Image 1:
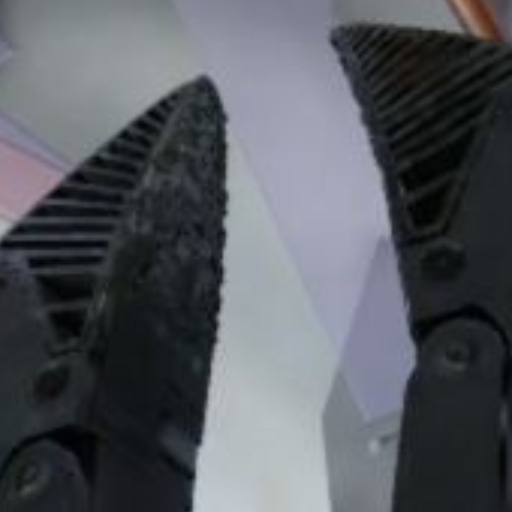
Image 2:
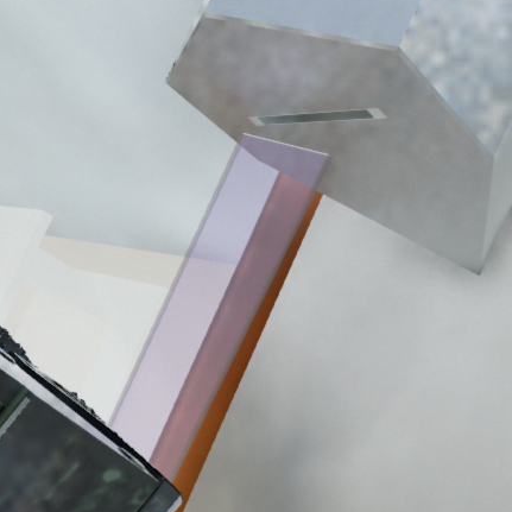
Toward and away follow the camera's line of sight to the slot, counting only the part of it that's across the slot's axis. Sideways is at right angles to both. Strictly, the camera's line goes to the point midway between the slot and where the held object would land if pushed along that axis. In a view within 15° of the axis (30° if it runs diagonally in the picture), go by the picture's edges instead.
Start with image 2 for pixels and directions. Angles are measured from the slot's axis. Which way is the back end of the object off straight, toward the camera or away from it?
Away from the camera, by 16°.
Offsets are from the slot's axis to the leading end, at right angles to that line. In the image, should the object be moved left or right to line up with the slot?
Right
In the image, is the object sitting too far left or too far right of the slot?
Left
